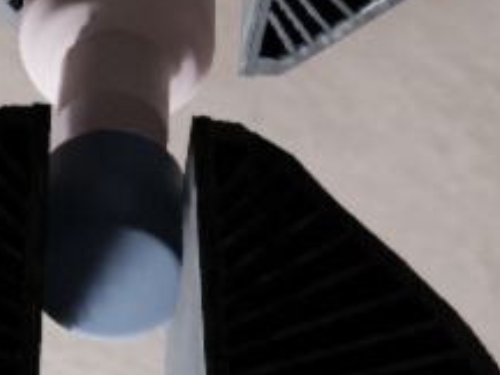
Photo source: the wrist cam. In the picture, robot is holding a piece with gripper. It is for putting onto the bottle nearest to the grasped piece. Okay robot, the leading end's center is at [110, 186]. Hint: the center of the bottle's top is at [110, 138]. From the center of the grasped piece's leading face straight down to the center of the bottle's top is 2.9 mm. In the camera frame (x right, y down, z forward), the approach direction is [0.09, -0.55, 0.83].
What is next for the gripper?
Move the piece 3.8 mm toward the viewer. Then push it straight on.
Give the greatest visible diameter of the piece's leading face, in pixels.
152
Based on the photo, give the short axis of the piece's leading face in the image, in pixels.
122
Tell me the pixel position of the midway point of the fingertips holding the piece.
[109, 218]
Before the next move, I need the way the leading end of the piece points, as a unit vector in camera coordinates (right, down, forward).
[0.05, -0.54, 0.84]
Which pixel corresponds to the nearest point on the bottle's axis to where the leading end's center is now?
[109, 155]
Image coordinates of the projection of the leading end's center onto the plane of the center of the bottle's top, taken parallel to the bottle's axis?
[111, 169]
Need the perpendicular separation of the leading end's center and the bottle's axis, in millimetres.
3.8
